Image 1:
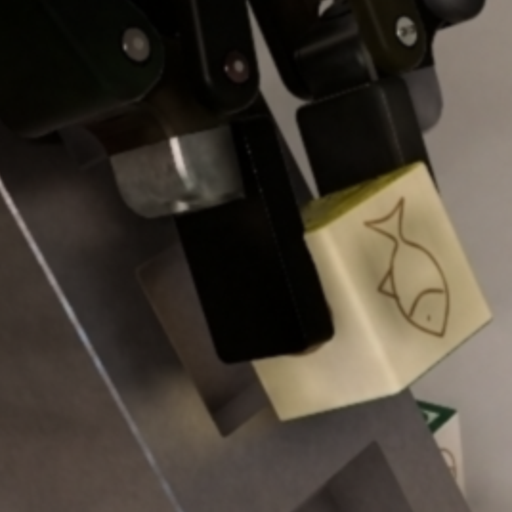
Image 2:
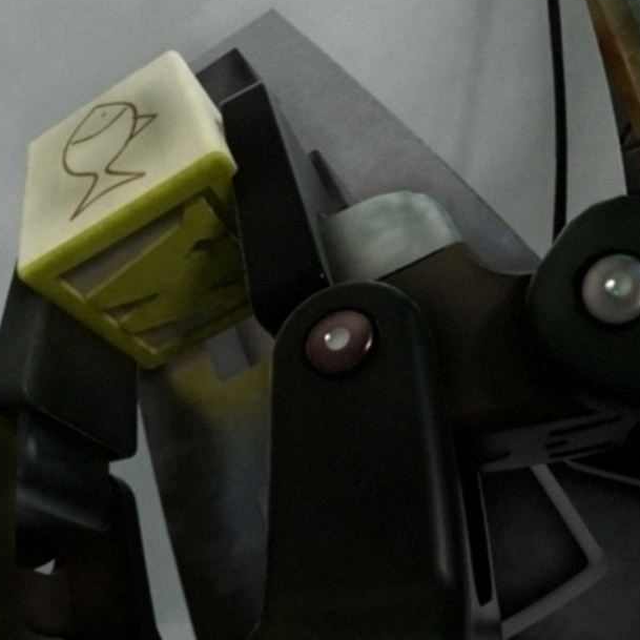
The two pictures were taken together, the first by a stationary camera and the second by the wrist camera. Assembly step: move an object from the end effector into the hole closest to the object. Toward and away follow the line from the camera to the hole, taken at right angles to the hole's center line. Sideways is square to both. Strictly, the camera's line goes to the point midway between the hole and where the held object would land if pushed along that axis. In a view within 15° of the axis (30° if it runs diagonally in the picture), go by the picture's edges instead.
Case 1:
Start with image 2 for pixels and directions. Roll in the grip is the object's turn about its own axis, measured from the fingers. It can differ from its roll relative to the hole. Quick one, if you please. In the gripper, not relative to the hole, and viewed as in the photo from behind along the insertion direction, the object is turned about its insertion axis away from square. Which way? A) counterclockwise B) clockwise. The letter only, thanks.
A
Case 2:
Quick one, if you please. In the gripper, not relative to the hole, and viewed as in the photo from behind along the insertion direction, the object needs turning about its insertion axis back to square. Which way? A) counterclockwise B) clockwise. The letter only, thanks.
B
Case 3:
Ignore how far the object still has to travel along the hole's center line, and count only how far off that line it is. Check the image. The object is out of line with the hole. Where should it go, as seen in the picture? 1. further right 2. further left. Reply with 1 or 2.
1
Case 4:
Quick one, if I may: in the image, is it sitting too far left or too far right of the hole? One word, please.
left
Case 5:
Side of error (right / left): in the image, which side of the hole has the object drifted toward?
Left
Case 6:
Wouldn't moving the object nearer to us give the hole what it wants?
Yes
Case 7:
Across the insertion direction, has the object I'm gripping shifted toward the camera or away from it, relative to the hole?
It has shifted away from the camera.
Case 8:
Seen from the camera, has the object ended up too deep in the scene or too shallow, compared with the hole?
Too deep
